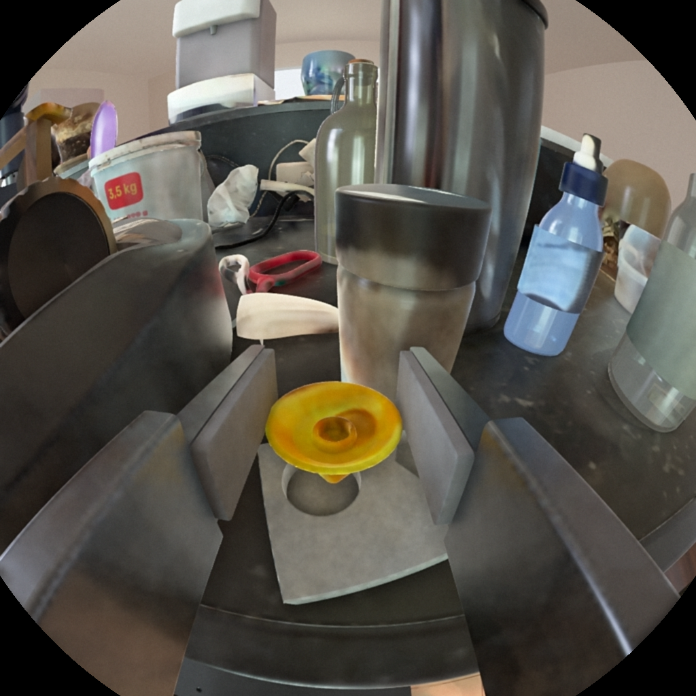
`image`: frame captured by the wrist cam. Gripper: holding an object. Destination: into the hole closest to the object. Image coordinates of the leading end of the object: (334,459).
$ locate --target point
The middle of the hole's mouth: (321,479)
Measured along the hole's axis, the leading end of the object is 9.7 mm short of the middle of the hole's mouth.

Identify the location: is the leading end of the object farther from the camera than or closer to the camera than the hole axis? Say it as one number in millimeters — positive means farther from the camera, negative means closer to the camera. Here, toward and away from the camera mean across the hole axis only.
2
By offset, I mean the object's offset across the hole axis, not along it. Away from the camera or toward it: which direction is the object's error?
Away from the camera.
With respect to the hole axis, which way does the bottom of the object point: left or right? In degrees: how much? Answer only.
1° left
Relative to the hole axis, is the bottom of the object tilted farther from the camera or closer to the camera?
closer
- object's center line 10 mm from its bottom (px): (334,437)
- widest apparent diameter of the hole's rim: 79 px
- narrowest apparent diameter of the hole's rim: 69 px
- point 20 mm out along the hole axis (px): (317,448)
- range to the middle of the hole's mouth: 9.8 cm
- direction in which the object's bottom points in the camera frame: [-0.02, 0.89, 0.45]
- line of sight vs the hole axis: 26°
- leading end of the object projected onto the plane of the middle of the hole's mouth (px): (334,473)
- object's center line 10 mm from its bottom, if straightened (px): (333,442)
